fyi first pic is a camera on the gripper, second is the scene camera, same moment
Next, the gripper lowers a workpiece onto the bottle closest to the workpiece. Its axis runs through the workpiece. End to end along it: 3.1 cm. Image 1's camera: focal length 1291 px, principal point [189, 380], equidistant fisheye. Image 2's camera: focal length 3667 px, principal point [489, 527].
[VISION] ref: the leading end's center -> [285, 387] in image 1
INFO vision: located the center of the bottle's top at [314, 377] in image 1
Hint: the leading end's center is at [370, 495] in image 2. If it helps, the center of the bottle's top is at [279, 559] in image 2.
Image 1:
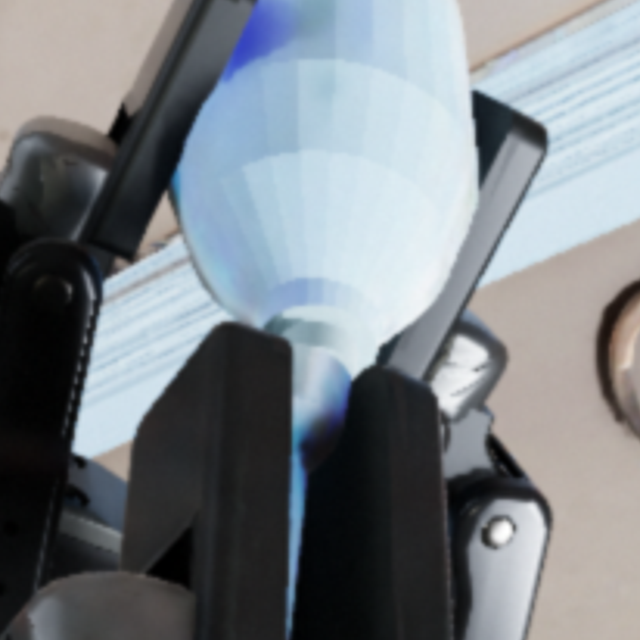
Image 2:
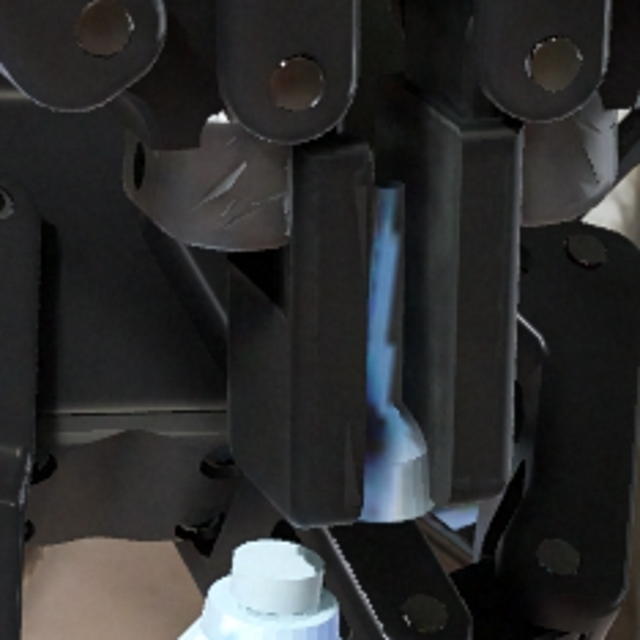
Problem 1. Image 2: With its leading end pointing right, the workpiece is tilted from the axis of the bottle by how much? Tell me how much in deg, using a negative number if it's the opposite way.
3.5

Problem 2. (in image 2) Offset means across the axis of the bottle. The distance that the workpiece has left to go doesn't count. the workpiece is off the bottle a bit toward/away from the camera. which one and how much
toward, 3 mm

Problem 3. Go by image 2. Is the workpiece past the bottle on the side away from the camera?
No
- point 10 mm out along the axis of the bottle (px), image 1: [310, 448]
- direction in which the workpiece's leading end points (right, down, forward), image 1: [0.09, -0.76, 0.64]
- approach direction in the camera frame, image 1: [0.11, -0.72, 0.69]
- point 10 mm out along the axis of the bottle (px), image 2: [291, 467]
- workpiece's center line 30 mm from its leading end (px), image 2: [392, 200]
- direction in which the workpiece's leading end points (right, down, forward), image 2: [-0.08, 0.92, 0.38]
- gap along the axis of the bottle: 10 mm
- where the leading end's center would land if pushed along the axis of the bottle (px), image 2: [358, 584]
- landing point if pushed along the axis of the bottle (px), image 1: [291, 318]

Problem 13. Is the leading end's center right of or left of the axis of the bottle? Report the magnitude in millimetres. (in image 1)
left, 3 mm
